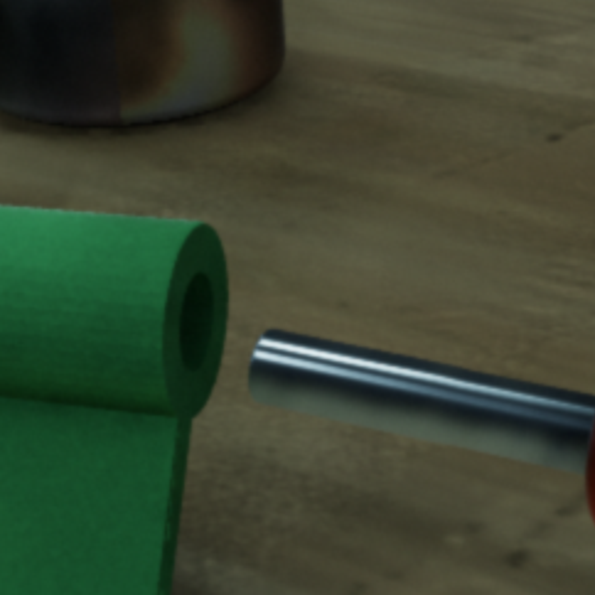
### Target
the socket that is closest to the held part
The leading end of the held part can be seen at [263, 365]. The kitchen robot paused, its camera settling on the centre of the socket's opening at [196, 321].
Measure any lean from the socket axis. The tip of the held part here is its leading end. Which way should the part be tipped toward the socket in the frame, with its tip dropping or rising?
dropping

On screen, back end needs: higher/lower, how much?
Higher, 6°

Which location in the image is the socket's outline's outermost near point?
[180, 319]

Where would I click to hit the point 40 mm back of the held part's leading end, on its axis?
[539, 424]

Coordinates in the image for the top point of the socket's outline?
[202, 271]

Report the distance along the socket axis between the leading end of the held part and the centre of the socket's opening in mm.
10.4 mm

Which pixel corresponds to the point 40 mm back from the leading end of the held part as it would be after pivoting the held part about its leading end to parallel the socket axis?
[548, 395]

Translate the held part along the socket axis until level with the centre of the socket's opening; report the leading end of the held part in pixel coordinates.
[193, 357]

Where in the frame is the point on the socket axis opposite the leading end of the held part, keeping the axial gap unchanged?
[266, 328]

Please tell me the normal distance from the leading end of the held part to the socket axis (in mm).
5.2 mm
